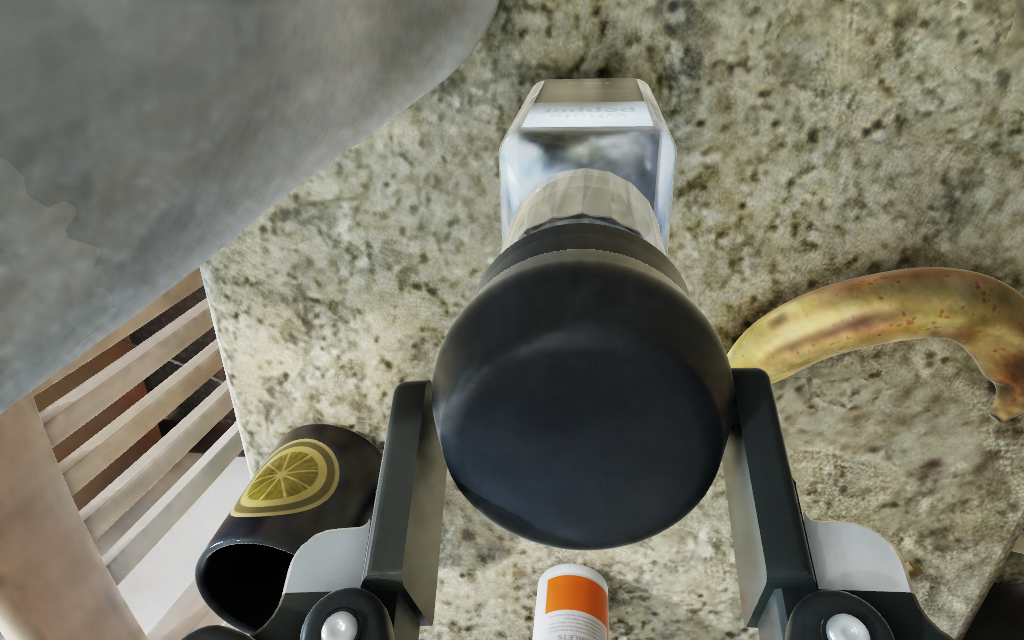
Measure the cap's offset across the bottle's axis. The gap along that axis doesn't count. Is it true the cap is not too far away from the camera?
Yes

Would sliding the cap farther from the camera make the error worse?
No
